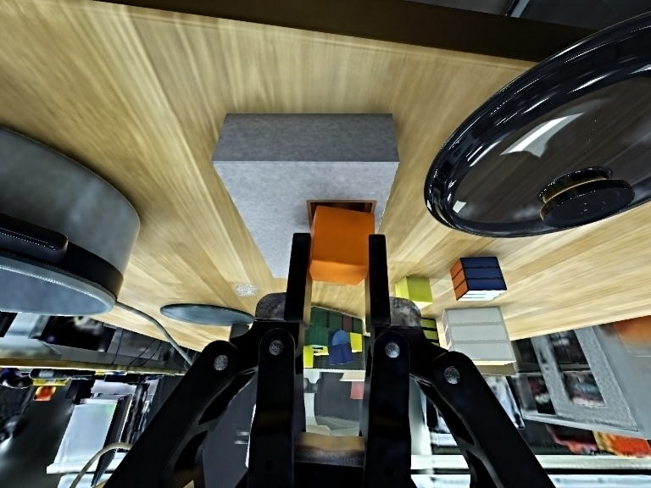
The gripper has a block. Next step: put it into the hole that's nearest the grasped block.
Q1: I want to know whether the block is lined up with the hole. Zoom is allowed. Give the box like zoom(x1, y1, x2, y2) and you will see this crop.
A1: zoom(280, 200, 390, 310)
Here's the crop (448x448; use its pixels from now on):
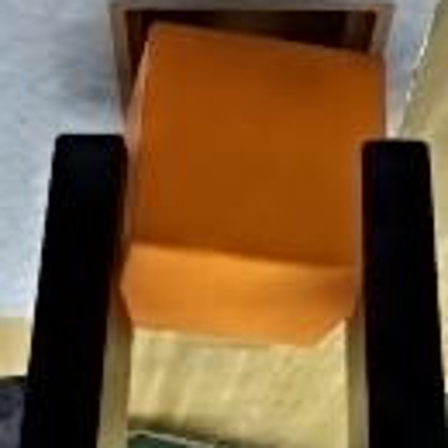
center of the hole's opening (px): (246,81)
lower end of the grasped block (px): (244,95)
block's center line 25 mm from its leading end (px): (234,296)
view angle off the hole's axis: 56°
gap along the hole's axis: 2.0 mm
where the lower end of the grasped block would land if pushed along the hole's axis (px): (243,81)
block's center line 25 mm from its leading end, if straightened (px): (244,292)
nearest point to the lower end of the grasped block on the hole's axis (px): (246,95)
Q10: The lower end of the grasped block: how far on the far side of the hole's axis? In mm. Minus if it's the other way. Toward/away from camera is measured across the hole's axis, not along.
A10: -0.1
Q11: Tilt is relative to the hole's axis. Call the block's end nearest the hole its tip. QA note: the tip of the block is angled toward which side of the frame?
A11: Right
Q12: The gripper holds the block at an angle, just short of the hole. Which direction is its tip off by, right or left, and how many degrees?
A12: Right, 2 degrees
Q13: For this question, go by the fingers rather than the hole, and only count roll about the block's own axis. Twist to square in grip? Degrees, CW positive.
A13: -13°
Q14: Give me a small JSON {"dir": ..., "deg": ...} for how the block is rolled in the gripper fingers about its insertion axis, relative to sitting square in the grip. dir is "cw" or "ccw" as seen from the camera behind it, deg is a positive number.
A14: {"dir": "cw", "deg": 13}
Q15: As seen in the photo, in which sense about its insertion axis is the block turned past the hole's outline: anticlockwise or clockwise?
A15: clockwise
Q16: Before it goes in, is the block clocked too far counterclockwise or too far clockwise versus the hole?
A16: clockwise
